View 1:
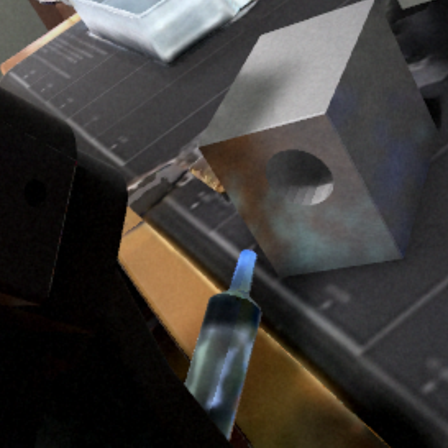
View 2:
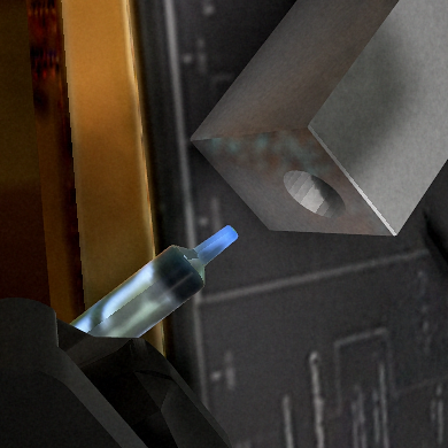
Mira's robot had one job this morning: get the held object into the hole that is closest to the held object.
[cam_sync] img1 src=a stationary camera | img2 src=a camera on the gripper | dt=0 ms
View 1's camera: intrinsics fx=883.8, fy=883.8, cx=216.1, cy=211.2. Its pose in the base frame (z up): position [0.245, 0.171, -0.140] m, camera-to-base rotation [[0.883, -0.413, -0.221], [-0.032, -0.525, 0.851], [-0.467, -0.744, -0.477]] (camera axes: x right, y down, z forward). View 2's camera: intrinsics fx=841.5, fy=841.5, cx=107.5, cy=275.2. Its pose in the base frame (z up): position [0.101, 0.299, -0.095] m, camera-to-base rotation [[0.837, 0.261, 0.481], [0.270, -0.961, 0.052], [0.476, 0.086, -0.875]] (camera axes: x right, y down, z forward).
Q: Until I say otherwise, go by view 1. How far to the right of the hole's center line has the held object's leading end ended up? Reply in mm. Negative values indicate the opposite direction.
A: -3.2

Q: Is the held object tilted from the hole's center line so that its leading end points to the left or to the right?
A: Left

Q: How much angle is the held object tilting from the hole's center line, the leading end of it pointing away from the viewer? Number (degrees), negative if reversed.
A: -19

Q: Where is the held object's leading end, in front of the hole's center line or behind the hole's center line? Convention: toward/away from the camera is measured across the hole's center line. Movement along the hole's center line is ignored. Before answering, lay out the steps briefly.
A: View 1: leading end at [249, 252], hole at [299, 177]
View 2: leading end at [234, 230], hole at [314, 194]
Let g be the gap along the axis, d the offset away from view 1's camera, and s the offset to the right in view 1
s ≈ -3.2 mm
In view 1 it looks 18.5 mm out along the axis: 0.68 g + 0.74 d + 0.01 s = 18.5
In view 2 it looks -9.3 mm across the axis (right is positive): -0.98 d + 0.2 s = -9.3
Solving: g = 17.6 mm, d = 8.8 mm
=> Behind
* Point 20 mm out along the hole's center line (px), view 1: [272, 239]
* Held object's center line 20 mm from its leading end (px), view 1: [225, 341]
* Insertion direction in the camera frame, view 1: [0.33, -0.65, 0.68]
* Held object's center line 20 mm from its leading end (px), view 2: [159, 288]
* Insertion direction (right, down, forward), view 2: [0.59, -0.77, 0.25]
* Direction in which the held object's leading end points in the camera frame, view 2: [0.79, -0.61, -0.01]
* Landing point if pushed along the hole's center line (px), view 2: [279, 168]
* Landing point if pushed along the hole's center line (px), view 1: [274, 198]

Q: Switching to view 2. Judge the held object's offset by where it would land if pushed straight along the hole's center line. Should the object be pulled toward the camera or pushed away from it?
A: pushed

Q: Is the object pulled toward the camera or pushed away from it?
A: pulled

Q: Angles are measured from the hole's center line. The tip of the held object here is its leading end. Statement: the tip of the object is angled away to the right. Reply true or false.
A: true

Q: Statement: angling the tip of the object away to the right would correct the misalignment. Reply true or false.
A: false
